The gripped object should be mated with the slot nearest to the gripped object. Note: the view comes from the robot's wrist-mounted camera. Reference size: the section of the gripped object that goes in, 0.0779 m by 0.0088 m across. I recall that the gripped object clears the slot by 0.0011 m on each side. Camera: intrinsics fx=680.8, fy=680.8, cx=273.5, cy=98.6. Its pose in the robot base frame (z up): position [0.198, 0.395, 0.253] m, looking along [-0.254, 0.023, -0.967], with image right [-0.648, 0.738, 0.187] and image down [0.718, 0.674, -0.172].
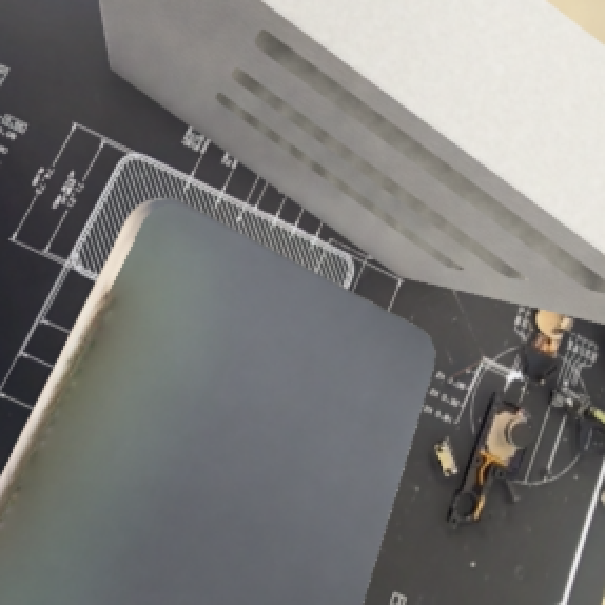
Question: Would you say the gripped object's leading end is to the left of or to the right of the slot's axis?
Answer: left
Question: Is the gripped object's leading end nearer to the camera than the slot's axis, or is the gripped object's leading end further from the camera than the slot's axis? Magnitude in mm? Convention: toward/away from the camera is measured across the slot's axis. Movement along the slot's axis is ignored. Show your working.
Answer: Leading end at (303, 268), slot at (377, 177)
Gap along the axis ≈ 26.0 mm
Pushed straight in, it lands at (367, 168)
Its miss has a component of 1.8 px nearer to the camera
Scale that way ≈ 1.08 px/mm
Offset = 1.8 / 1.08 = 1.7 mm
=> nearer, 1.7 mm
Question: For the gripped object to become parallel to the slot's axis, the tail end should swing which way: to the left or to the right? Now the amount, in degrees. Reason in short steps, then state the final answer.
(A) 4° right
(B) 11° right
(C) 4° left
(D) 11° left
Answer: Leading end at (303, 268)
50 mm back along its center line: (205, 519)
If it were straight, that would be at (163, 487)
The difference has a component of 52.3 px to the right
At about 5.37 px/mm, that's 52.3 / 5.37 = 9.7 mm
Its tail end leans asin(9.7 / 50) = 11° that way, so its leading end points to the left
=> D
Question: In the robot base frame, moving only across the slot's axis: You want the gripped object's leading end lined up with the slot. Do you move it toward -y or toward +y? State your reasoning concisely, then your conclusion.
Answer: Move to the right ≈ 2.8 mm, along [-0.11, 0.97, 0.24]
Move further from the camera ≈ 1.6 mm, along [-0.03, 0.23, -0.97]
y: 2.8 × 0.97 + 1.6 × 0.23 = 3.1 mm
=> +y
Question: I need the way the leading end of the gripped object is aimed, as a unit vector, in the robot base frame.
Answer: [-0.95, -0.28, -0.12]
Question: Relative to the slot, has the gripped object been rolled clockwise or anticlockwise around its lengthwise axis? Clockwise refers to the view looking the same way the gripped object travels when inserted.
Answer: clockwise
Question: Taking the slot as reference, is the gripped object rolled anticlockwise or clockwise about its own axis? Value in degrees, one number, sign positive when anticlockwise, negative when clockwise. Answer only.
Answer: -15
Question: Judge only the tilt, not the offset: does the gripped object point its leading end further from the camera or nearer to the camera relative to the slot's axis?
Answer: further
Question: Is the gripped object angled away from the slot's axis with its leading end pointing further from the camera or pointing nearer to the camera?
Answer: further
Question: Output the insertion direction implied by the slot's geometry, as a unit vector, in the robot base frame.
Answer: [-0.99, -0.12, 0.00]
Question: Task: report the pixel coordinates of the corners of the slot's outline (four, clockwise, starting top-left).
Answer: (236, 66), (531, 281), (504, 276), (229, 76)
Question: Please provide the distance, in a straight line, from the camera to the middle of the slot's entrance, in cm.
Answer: 15.5 cm
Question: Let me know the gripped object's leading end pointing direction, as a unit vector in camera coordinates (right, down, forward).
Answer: [0.38, -0.85, 0.35]
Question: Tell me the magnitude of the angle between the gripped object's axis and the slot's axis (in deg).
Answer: 12°
